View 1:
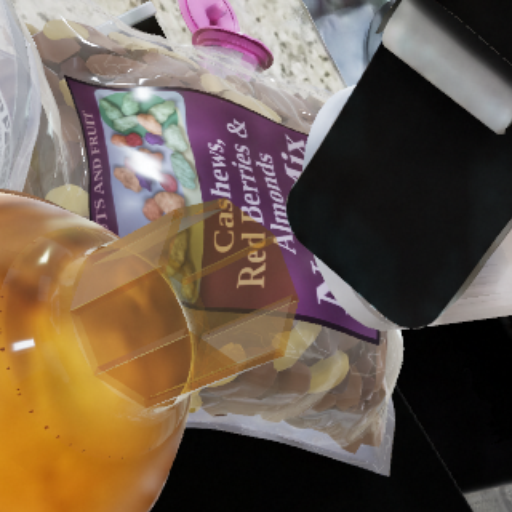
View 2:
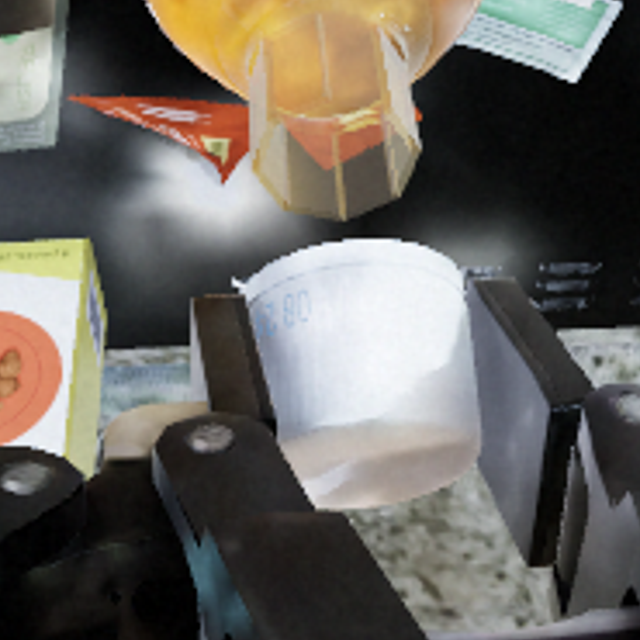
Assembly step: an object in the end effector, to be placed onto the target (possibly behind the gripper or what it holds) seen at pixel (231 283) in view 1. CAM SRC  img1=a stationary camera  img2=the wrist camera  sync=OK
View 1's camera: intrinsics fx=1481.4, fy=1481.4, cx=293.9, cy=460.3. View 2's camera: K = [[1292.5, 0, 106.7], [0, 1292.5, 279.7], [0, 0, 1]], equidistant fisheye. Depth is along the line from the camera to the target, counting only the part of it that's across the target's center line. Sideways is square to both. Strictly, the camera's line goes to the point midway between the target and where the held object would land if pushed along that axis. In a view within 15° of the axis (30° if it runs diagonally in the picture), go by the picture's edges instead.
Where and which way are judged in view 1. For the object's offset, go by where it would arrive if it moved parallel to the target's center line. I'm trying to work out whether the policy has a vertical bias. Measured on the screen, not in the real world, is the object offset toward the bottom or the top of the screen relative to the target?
Top
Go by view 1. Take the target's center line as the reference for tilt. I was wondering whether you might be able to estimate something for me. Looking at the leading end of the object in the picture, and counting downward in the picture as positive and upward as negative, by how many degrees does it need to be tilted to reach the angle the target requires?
+12°
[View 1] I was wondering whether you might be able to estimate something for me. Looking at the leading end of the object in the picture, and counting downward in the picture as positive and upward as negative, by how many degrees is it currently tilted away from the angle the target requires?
-12°
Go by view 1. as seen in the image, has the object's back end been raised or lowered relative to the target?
it's been lowered.
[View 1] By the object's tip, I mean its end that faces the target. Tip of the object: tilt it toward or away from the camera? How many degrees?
Away, 3°
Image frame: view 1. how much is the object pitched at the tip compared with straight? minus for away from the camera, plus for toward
+3°
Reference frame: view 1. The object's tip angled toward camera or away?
toward
